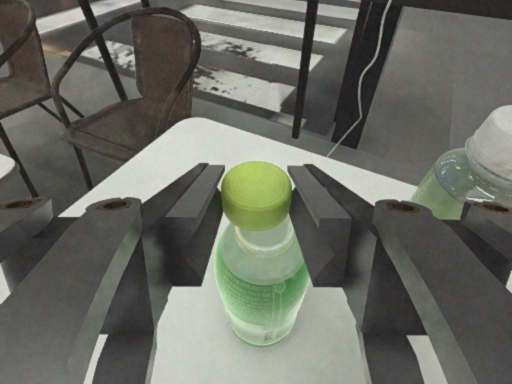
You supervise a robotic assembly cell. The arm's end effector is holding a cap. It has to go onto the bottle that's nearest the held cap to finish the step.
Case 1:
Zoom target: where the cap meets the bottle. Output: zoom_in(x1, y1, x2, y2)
zoom_in(190, 120, 340, 270)
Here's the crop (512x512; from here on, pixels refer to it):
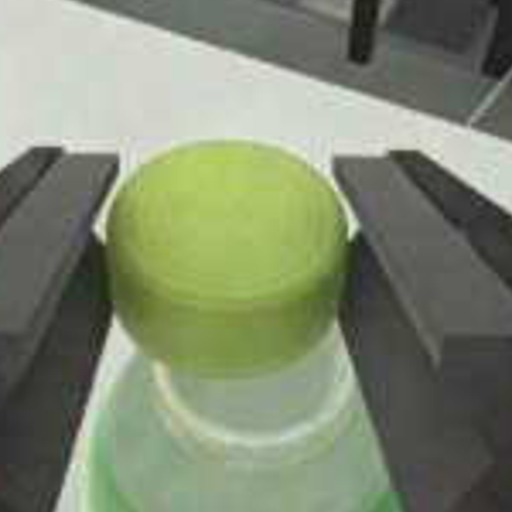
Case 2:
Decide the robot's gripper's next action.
Move the cap 4.1 mm right and 2.2 mm away from the camera. Then slide it straight on.
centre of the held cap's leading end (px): [226, 283]
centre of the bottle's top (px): [256, 311]
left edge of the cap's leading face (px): [111, 280]
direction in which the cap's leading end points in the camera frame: [0.00, 0.68, 0.73]
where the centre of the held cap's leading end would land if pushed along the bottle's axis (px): [226, 322]
